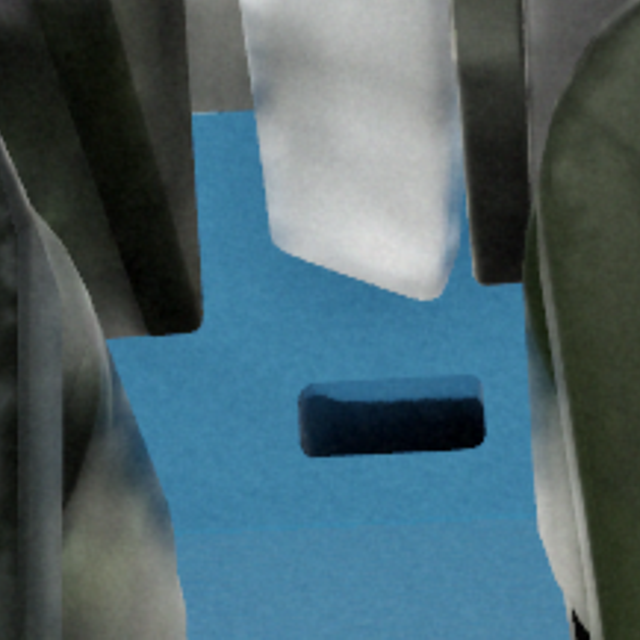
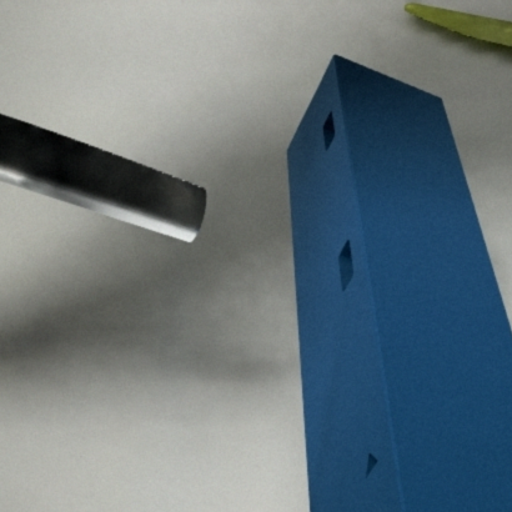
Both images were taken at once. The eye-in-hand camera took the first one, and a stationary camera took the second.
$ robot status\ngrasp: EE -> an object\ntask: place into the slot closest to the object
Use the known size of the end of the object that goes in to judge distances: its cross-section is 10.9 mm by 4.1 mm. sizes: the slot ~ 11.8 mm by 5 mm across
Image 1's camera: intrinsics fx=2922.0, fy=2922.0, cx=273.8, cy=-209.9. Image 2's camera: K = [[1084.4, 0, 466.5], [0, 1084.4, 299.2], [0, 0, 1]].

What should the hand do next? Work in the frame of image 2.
Twist the object 24° counterclockwise, as seen from its rear end. Then push it straight in.
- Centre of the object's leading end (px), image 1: [365, 249]
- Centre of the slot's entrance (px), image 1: [391, 415]
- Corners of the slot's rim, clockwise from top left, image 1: [297, 383], [482, 373], [487, 449], [299, 458]
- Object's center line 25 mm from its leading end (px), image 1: [342, 38]
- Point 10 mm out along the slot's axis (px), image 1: [383, 359]
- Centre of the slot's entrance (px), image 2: [345, 265]
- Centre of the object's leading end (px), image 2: [202, 216]
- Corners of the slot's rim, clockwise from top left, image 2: [348, 237], [353, 274], [342, 294], [338, 256]
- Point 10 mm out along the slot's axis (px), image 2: [296, 249]
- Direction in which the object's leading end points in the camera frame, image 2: [0.87, 0.28, 0.39]
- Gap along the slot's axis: 28 mm
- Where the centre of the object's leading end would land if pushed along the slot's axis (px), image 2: [346, 264]
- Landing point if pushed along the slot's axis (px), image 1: [390, 421]
